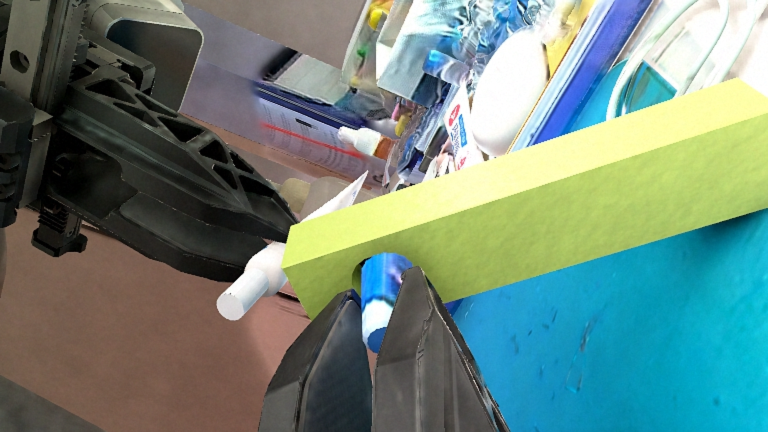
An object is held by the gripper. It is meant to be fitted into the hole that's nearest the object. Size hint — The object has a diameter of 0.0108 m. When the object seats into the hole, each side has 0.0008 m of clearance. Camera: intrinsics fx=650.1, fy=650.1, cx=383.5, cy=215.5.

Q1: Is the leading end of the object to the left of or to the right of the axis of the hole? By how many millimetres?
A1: right, 1.6 mm

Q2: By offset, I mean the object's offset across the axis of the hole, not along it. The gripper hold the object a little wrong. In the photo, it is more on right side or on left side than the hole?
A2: Right side

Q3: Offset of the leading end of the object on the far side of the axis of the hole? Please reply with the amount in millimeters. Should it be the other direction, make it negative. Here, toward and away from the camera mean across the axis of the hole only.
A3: -5.8

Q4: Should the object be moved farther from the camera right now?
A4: Yes

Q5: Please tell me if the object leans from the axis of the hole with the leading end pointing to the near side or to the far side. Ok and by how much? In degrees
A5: near side, 5°

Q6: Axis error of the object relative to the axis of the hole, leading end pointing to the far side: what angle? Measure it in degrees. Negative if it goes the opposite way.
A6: -5

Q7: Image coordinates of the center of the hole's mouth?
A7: (380, 279)

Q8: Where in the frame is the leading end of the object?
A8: (388, 272)

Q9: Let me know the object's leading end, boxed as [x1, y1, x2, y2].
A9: [361, 251, 414, 292]

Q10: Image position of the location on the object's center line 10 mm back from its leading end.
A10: (387, 306)

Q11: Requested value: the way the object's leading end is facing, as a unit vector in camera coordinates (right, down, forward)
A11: [0.01, -0.58, 0.82]

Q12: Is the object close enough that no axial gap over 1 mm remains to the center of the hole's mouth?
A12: no

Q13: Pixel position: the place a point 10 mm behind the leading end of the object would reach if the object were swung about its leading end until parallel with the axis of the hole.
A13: (388, 302)

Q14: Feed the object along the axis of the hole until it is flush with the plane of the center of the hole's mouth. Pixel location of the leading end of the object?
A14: (388, 257)
